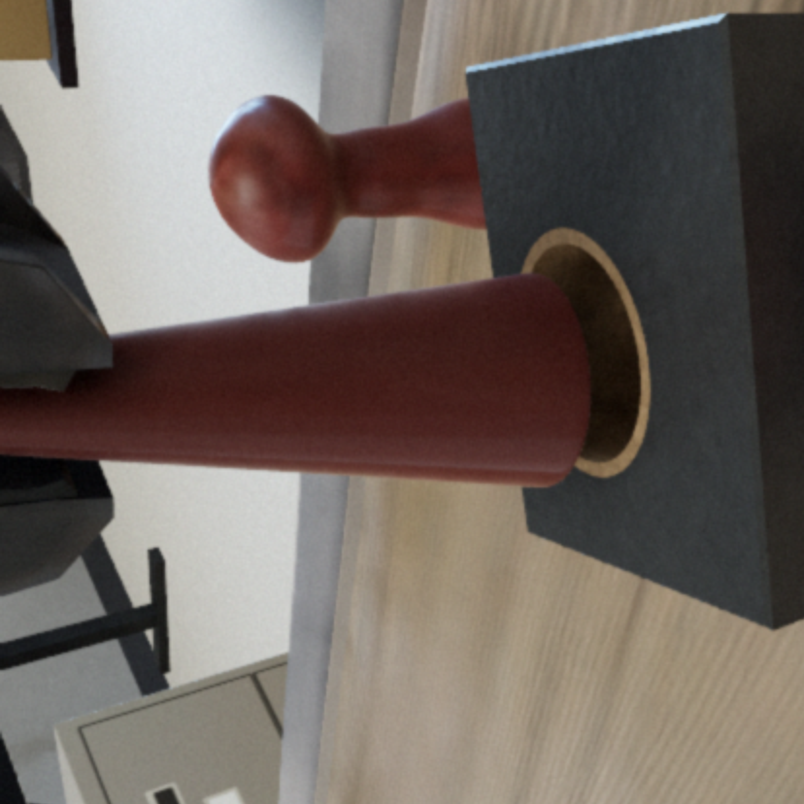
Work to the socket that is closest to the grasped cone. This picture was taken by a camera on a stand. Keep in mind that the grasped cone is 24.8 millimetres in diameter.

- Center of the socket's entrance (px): (578, 355)
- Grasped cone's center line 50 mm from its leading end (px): (53, 401)
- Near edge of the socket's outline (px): (636, 343)
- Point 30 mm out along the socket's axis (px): (327, 403)
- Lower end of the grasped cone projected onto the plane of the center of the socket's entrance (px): (569, 374)
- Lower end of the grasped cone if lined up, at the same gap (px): (546, 361)
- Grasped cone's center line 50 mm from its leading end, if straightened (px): (67, 476)
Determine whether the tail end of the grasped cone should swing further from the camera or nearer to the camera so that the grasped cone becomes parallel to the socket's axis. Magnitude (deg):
Further, 1 deg
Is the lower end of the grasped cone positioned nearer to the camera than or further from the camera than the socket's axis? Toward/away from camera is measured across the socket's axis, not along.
Further
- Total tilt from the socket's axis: 8 deg
